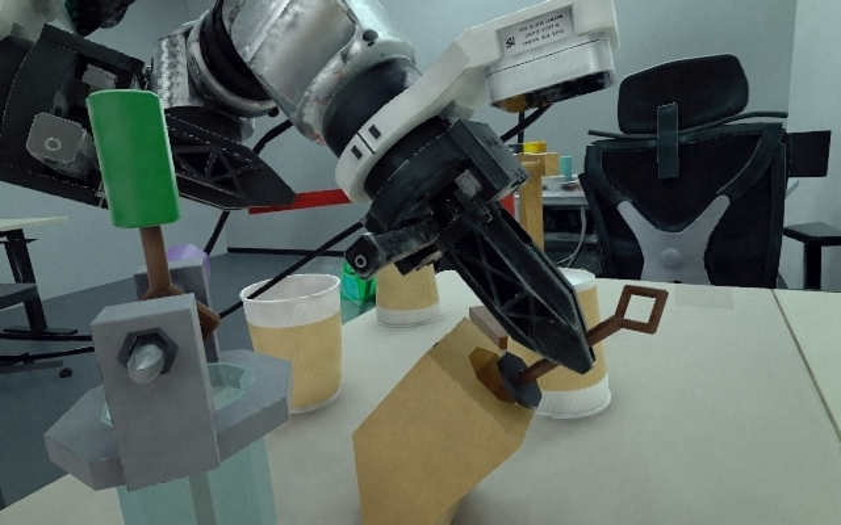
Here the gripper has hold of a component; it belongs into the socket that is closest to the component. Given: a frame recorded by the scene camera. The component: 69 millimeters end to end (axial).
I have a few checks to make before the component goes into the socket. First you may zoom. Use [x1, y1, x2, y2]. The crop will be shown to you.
[410, 170, 740, 500]
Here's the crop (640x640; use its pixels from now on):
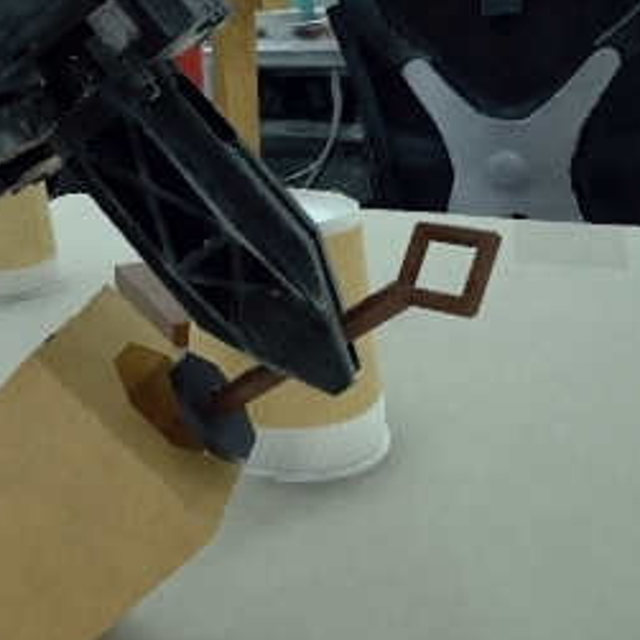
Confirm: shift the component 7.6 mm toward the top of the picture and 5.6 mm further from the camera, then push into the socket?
No. Swing the component's rear end 11 degrees toward the top of the picture, pivoting on its leading end. Then make that move, and push it straight in.
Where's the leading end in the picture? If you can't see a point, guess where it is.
(207, 410)
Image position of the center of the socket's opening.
(169, 397)
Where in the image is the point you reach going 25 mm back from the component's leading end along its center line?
(302, 353)
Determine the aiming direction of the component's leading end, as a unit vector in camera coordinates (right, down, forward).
[-0.69, 0.57, 0.45]
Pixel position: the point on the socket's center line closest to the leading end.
(191, 376)
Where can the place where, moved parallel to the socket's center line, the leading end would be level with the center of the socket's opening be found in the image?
(185, 431)
